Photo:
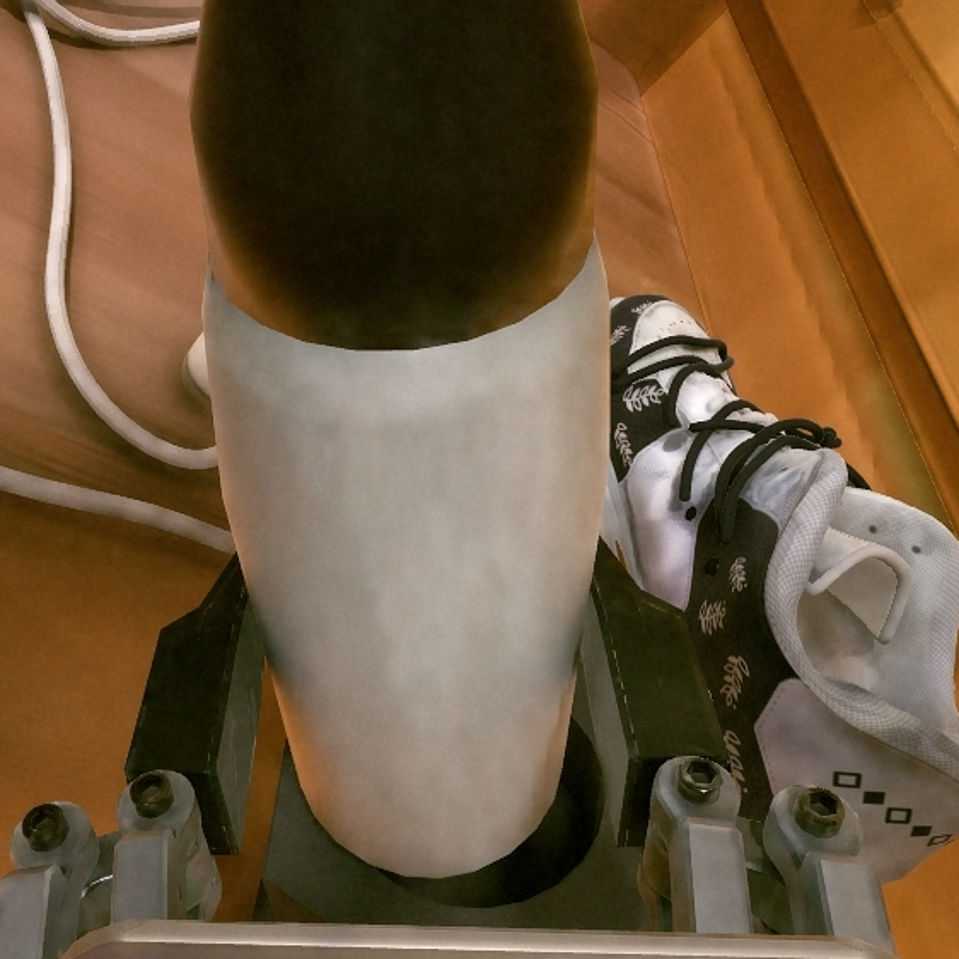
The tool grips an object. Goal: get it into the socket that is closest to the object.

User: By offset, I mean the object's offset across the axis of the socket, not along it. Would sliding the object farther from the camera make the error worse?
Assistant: Yes

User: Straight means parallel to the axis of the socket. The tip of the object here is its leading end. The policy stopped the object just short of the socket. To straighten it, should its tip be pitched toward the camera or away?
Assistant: Its tip should be pitched toward the camera.

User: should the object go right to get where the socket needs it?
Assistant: yes

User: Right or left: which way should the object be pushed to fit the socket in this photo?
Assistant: It should be pushed to the right.
